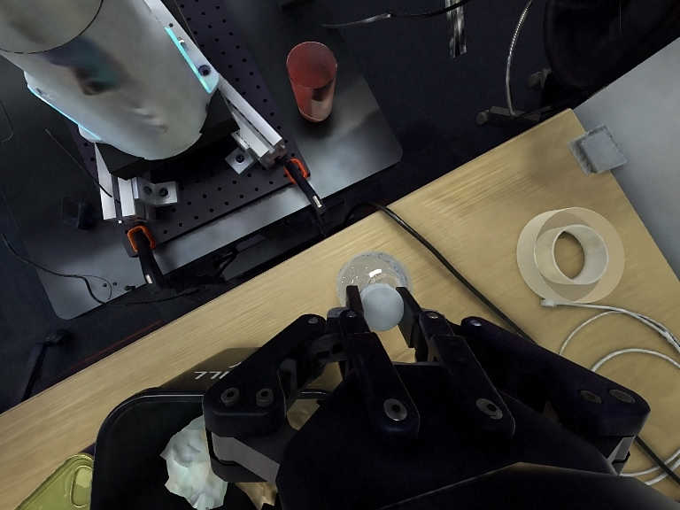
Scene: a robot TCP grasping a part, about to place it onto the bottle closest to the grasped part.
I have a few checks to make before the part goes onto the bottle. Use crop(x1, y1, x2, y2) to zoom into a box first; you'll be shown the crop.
crop(330, 240, 450, 360)
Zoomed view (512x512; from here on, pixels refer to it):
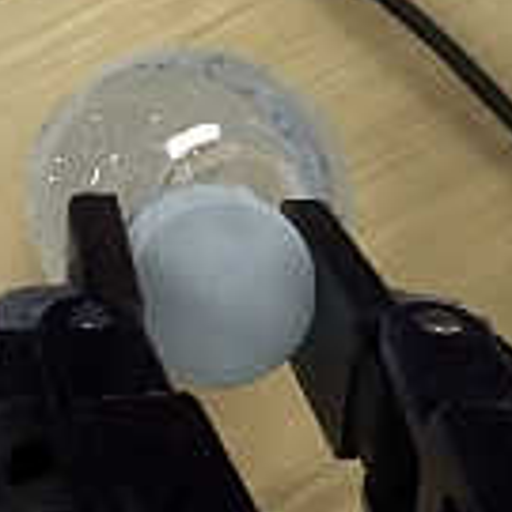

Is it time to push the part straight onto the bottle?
No. Swing the part's rear end 4.1 deg toward the top of the picture, pivoting on its leading end. Move the part 7.5 mm to the right and 7.8 mm toward the top of the picture. Then guide it straight on.
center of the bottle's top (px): (241, 218)
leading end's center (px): (203, 274)
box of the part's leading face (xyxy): [107, 178, 299, 371]
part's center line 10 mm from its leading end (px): (217, 288)
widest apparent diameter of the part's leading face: 193 px
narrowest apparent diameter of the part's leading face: 190 px
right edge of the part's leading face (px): (299, 274)
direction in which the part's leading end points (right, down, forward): [-0.04, 0.00, 1.00]
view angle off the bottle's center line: 12.9 deg

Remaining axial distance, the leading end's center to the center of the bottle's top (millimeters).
Hard to tell from nearly end-on: about 0 to 14 mm. A side view would help.
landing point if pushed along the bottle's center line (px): (194, 268)
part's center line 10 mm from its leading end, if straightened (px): (217, 283)
